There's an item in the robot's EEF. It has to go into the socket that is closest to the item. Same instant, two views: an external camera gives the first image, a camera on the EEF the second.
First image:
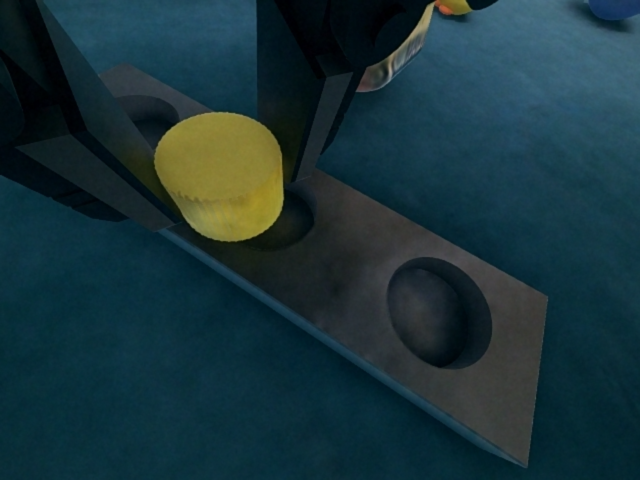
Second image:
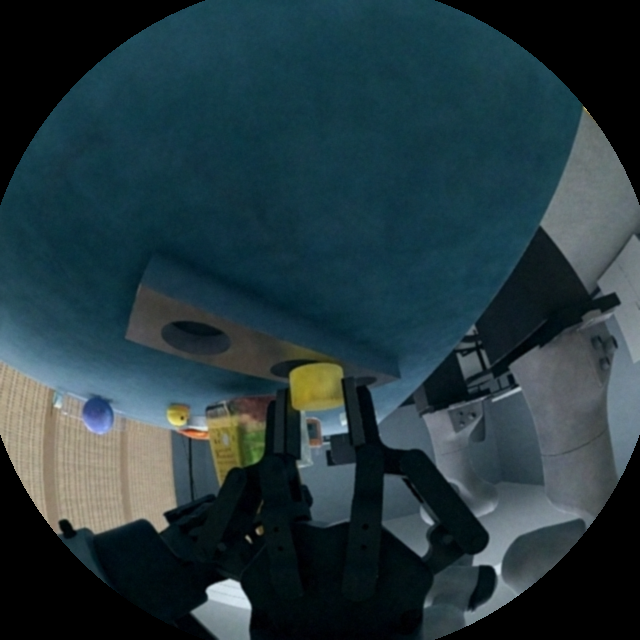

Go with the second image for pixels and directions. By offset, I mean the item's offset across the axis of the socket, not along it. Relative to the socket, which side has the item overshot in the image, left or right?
Right
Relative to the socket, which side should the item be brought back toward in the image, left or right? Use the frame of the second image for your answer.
Left
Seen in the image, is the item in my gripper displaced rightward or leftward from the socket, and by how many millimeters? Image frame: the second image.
Rightward, 9.9 mm
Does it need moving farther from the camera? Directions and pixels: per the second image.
No.
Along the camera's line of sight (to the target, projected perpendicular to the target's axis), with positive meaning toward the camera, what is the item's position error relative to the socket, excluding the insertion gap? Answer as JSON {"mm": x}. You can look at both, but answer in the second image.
{"mm": -3.3}
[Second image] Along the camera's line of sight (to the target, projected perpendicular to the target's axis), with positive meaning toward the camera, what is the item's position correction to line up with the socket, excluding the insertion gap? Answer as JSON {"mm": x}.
{"mm": 3.3}
